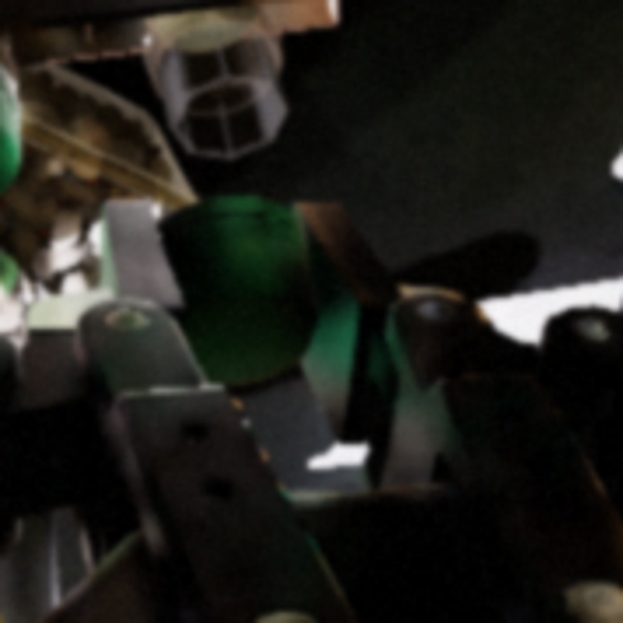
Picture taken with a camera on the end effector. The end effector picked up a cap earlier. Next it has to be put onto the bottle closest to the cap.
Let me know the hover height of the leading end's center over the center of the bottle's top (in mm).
28

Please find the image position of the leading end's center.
(223, 247)

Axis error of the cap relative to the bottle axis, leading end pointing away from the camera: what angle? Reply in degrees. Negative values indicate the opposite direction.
-0.1

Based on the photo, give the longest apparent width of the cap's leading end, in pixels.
162

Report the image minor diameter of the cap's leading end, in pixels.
98

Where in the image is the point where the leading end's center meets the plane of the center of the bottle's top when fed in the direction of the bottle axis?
(198, 117)

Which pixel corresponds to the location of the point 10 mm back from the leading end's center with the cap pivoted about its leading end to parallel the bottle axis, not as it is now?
(233, 300)

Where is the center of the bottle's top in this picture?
(227, 118)

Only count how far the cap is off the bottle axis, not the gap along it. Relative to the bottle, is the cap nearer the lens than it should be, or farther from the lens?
Nearer

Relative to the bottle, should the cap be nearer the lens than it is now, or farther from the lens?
Farther

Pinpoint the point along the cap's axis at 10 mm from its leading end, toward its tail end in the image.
(231, 300)

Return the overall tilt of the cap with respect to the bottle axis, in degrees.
1.6
